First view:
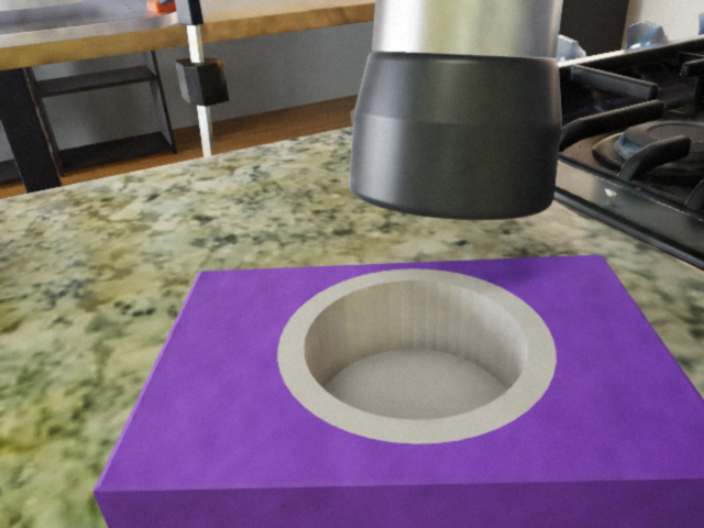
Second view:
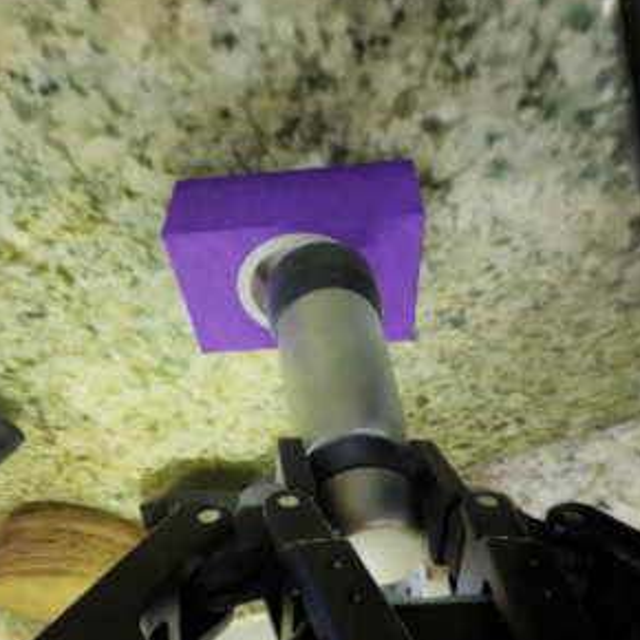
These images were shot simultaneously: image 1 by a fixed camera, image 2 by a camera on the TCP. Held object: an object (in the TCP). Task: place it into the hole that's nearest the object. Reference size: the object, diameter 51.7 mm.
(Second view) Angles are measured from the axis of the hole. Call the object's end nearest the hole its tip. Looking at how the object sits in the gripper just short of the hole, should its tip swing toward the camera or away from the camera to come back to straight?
Its tip should swing 11° toward the camera.

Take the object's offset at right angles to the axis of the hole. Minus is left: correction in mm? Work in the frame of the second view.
-9 mm

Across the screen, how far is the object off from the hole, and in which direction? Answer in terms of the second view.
9 mm to the right

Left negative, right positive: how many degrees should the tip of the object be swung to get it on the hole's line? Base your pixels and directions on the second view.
5°

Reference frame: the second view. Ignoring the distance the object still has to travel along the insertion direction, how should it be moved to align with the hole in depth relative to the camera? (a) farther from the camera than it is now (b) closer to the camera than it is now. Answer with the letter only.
a

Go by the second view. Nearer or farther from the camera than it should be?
nearer

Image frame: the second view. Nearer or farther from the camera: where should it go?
farther
